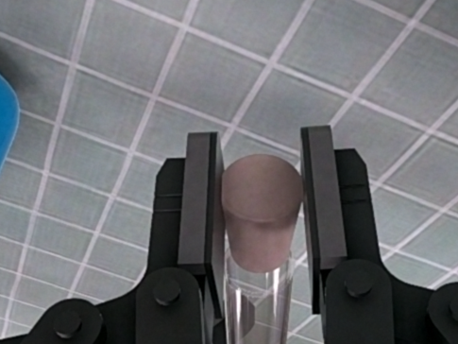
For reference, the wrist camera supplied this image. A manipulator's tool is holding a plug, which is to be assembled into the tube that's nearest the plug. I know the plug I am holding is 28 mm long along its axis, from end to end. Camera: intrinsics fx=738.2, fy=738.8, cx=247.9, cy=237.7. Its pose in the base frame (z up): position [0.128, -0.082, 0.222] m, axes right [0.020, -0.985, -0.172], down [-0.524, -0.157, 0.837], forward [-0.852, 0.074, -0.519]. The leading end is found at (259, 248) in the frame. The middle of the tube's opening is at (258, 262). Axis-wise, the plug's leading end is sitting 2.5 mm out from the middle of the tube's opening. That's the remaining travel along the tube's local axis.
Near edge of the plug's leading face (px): (259, 275)
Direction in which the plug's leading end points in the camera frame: [0.00, 0.53, 0.85]
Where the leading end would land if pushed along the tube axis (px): (259, 253)
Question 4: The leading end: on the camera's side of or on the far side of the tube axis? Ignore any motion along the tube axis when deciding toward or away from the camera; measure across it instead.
Far side
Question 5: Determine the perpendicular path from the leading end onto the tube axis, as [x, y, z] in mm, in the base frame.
[0.0, -0.1, 2.8]
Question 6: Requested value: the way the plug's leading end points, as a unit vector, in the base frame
[-1.00, -0.02, 0.01]
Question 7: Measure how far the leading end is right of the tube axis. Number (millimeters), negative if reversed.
+0.3
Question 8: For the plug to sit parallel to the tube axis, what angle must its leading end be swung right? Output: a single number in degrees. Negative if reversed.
0
